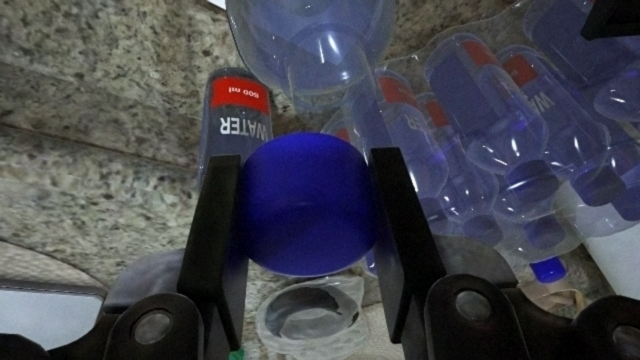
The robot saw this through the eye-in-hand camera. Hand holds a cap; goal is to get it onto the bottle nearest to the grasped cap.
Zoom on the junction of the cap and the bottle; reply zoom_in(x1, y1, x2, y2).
zoom_in(140, 0, 430, 290)
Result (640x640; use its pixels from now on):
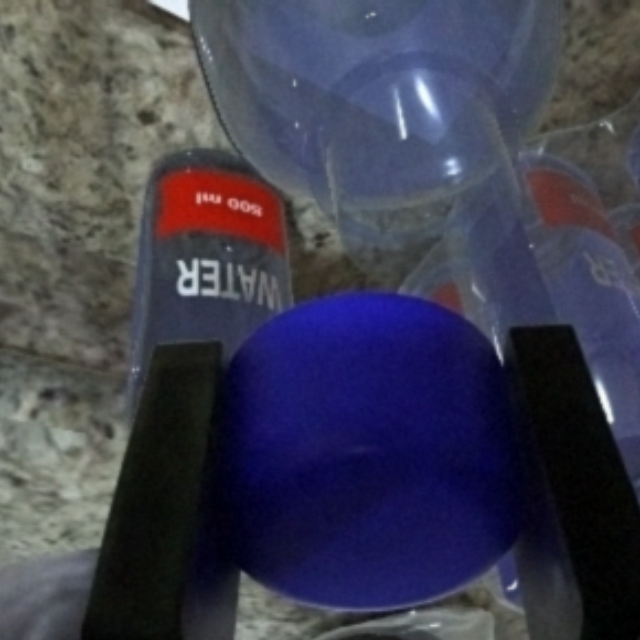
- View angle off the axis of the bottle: 39.4 deg
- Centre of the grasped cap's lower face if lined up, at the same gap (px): (472,385)
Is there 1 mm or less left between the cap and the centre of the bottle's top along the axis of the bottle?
No
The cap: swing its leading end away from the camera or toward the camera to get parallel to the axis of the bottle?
Toward
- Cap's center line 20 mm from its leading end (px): (374,551)
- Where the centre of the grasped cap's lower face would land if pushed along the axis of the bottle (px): (338,223)
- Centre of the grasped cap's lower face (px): (365,395)
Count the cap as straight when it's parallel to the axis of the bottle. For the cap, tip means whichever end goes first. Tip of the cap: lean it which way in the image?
Left
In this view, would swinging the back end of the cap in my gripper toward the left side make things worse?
Yes
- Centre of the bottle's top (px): (427,216)
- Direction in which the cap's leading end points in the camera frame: [-0.07, -0.74, 0.67]
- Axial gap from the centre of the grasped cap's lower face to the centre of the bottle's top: 30 mm
